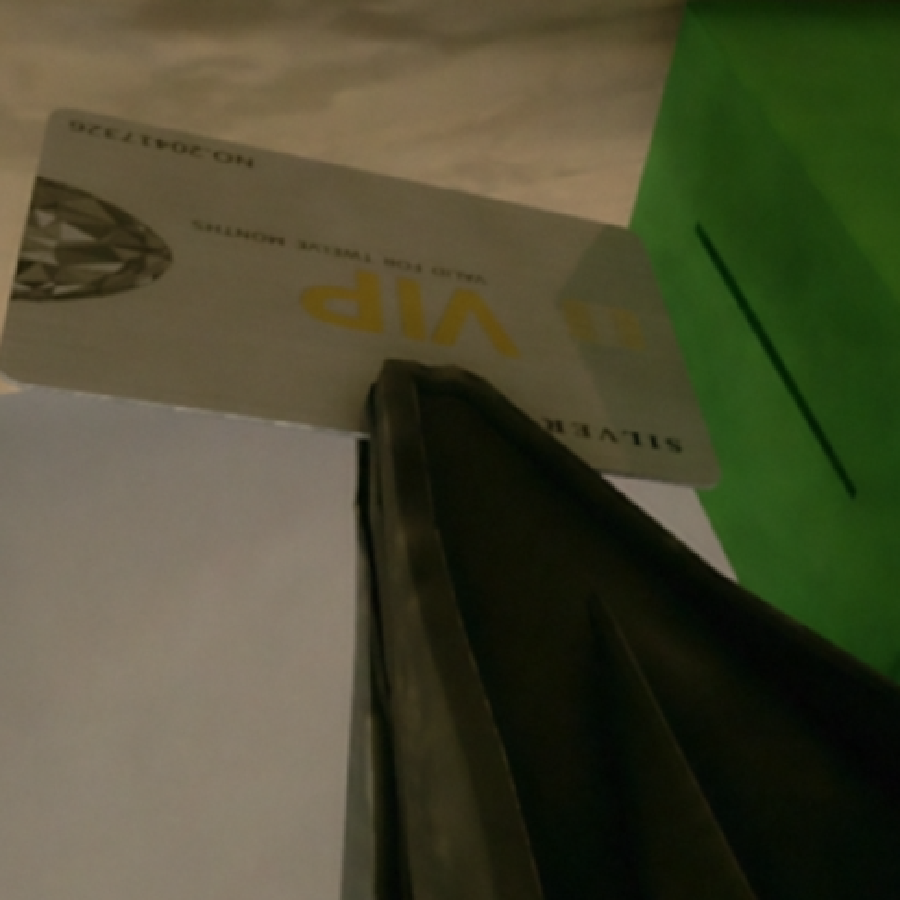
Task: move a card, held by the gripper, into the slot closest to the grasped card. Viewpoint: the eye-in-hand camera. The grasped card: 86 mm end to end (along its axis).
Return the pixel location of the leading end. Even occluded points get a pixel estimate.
[677, 347]

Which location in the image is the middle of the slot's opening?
[767, 345]

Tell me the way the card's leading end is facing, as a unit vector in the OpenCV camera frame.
[0.94, 0.15, 0.30]

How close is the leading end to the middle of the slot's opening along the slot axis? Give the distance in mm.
10.8 mm

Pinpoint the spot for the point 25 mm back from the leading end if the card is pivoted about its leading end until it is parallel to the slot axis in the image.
[503, 358]

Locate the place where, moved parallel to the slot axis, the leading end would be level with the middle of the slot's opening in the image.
[748, 342]

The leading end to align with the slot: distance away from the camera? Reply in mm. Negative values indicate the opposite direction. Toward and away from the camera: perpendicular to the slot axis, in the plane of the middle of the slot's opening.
-5.5

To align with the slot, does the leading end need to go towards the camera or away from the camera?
towards

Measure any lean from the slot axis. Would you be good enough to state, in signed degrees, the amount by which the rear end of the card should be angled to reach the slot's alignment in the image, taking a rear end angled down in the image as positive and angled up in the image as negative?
+13°

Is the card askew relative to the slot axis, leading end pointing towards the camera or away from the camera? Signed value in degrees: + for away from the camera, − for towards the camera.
1

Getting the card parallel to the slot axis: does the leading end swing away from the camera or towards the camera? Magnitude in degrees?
1° towards
